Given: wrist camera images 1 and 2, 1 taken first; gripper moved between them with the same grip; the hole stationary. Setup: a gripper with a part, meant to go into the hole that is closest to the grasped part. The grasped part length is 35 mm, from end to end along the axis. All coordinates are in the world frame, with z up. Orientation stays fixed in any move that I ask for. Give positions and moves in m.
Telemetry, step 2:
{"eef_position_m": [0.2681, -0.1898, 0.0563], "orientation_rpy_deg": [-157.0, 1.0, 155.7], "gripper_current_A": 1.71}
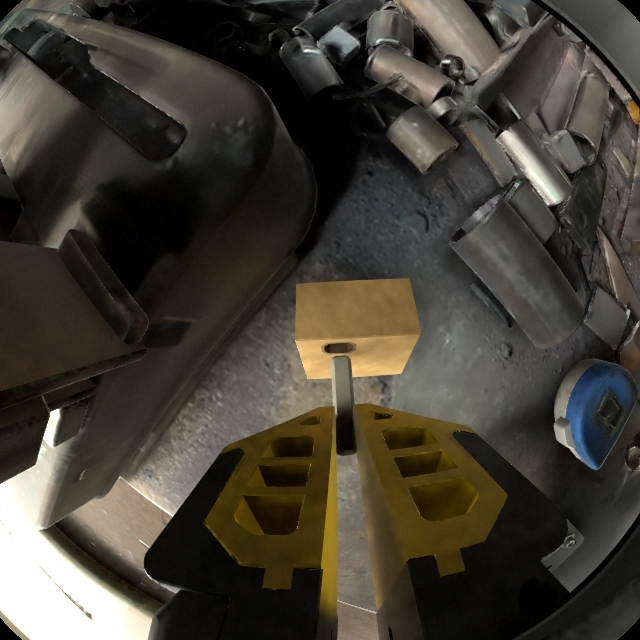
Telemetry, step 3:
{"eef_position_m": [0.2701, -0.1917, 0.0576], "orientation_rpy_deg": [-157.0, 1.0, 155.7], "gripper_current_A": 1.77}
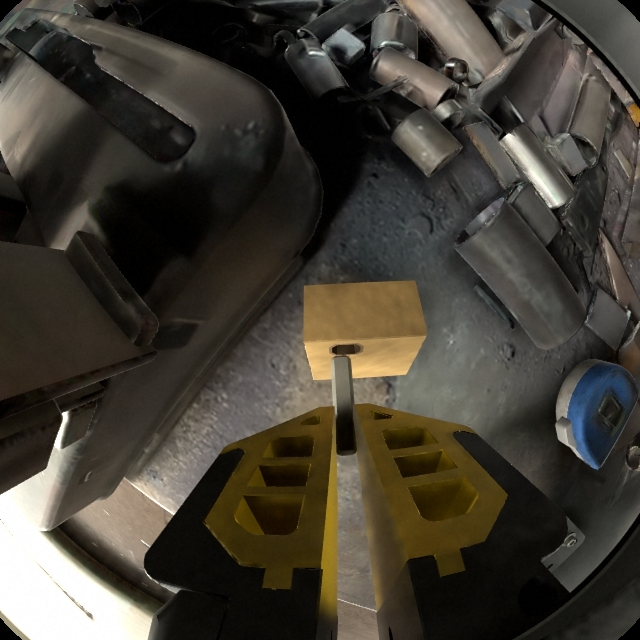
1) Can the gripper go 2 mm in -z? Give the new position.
[0.2701, -0.1917, 0.0556]
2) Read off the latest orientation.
[-157.0, 1.0, 155.7]
